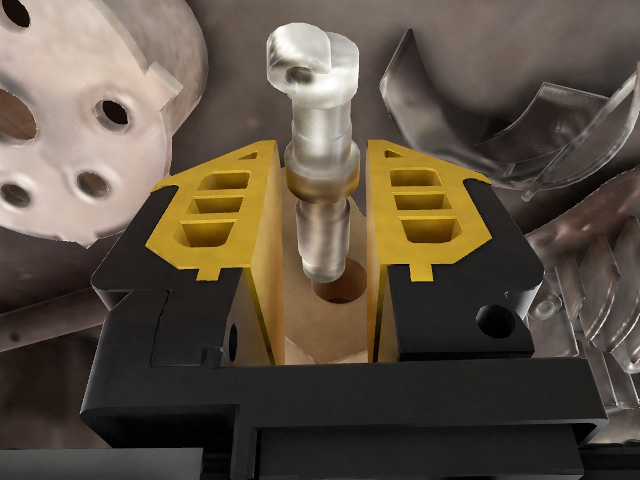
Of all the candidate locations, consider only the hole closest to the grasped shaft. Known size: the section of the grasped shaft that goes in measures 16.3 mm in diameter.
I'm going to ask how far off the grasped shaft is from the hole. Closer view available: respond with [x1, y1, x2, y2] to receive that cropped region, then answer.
[200, 100, 450, 350]
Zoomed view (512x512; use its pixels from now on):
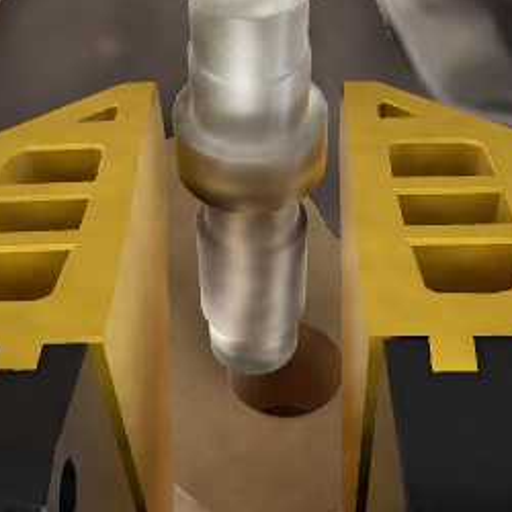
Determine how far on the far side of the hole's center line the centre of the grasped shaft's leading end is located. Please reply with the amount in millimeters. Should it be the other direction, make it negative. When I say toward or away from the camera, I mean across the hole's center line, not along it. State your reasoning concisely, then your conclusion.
Leading end at (253, 341), hole at (285, 367)
Gap along the axis ≈ 3.0 mm
Pushed straight in, it lands at (253, 352)
Its miss has a component of 14.8 px away from the camera
Scale that way ≈ 5.0 px/mm
Offset = 14.8 / 5.0 = 3.0 mm
=> 3.0
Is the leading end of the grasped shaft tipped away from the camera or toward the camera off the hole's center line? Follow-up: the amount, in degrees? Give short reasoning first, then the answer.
Leading end at (253, 341)
50 mm back along its center line: (251, 108)
If it were straight, that would be at (249, 111)
The difference has a component of 2.3 px away from the camera
At about 5.3 px/mm, that's 2.3 / 5.3 = 0.4 mm
Its tail end leans asin(0.4 / 50) = 0° that way
=> 0 degrees
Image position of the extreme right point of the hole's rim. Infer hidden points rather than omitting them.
(344, 367)
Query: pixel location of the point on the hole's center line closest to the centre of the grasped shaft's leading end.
(285, 356)
